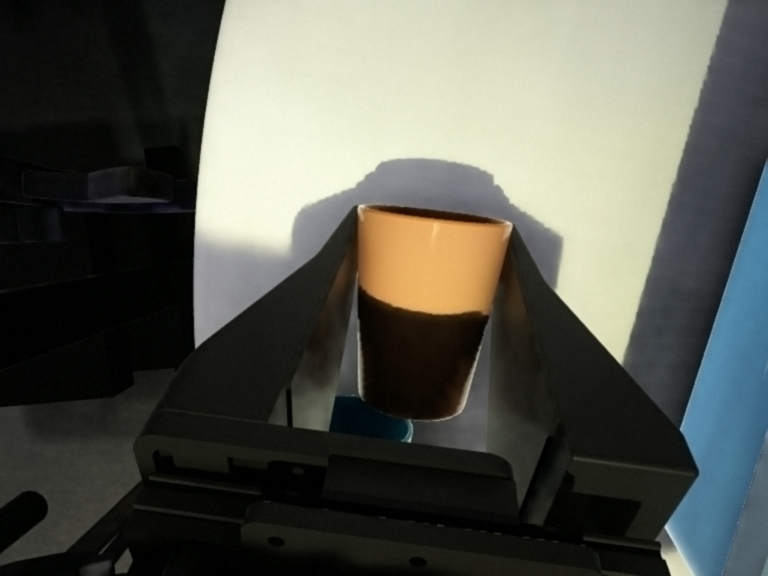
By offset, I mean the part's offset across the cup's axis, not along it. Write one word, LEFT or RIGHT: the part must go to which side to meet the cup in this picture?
LEFT
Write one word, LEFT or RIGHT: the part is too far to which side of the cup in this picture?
RIGHT
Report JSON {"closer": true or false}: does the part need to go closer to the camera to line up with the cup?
{"closer": false}
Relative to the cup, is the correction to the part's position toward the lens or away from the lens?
Away from the lens
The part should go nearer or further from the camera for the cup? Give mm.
Further, 24.1 mm.
